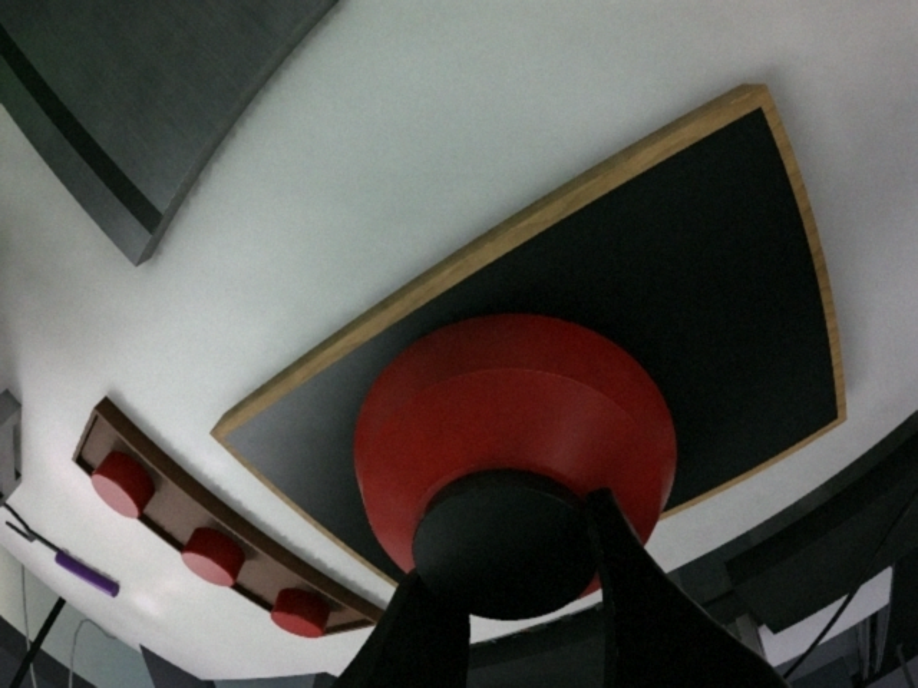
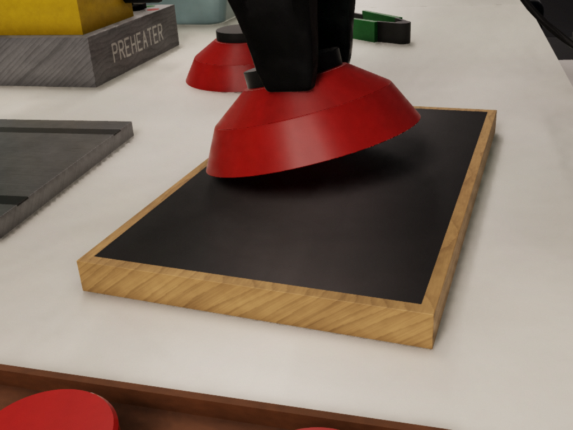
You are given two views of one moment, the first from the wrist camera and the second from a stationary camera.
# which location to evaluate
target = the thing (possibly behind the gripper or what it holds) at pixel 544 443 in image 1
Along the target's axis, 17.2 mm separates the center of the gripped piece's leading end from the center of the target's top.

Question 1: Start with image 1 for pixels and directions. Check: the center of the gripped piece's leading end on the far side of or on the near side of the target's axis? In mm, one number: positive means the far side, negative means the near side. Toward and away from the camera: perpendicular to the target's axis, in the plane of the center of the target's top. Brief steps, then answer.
Image 1: leading end at (512,477), target at (544,443)
Image 2: leading end at (311,141), target at (331,169)
Let g be the gap along the axis, d the offset away from image 1's camera, and s the offset to the right in image 1
s ≈ -11.0 mm
In image 1 it looks 9.7 mm out along the axis: 0.68 g + 0.74 d + 0.04 s = 9.7
In image 2 it looks 13.6 mm out along the axis: 0.93 g - 0.26 d + 0.26 s = 13.6
Solving: g = 17.1 mm, d = -2.0 mm
Final answer: -2.0
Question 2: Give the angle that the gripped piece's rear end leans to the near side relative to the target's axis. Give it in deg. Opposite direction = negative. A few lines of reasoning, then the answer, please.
If it were straight, the gripped piece would be seen about 47° from end-on
It's seen about 32° from end-on
Its rear end leans 47 - 32 = 15° to the near side, so its leading end points to the far side
Final answer: 15
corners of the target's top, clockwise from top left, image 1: (207,433), (766,81), (848,420), (414,602)
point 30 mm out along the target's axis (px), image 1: (550,510)
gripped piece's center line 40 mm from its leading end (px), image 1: (504,562)
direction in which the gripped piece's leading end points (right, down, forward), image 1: [0.15, -0.26, 0.95]
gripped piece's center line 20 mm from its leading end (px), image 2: (301,101)
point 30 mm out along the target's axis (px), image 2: (329,111)
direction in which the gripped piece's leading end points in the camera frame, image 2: [0.25, 0.93, 0.27]
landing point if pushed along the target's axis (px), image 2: (313,174)
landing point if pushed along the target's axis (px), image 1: (512,442)
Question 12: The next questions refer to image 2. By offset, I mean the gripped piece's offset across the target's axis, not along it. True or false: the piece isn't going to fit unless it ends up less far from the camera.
False
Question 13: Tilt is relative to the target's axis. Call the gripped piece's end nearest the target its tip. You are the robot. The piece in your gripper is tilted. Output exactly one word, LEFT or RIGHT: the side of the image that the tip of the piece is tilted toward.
RIGHT
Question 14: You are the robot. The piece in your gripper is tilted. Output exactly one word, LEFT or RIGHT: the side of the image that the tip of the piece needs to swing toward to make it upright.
LEFT
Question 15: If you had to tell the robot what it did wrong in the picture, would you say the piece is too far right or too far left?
I'd say it's too far left.
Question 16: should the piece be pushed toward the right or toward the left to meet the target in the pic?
toward the right
